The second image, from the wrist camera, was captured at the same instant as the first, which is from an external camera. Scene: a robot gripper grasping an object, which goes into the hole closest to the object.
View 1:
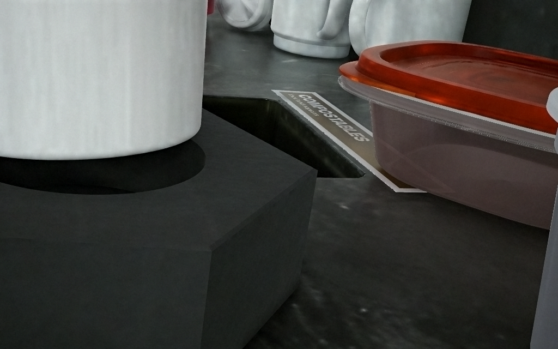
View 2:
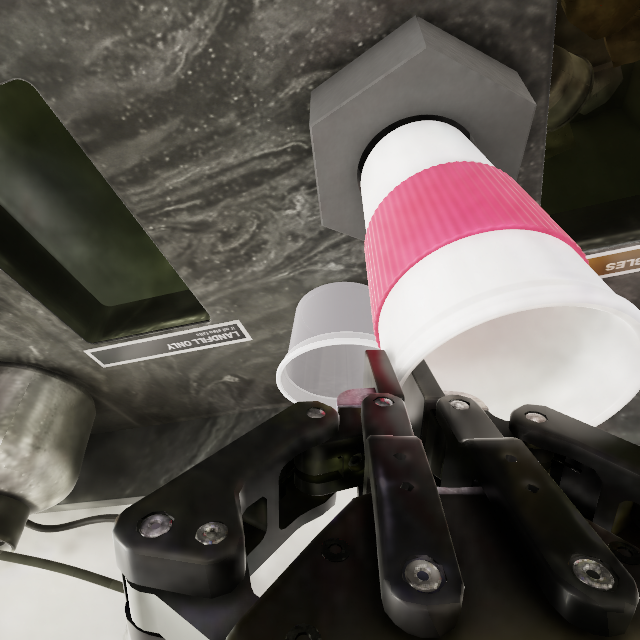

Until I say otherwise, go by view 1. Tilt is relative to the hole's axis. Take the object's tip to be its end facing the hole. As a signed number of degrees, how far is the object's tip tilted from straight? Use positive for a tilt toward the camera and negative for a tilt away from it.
+5°
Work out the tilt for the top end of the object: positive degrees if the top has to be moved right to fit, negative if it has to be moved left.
+6°
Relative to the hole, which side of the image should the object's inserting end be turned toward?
Left
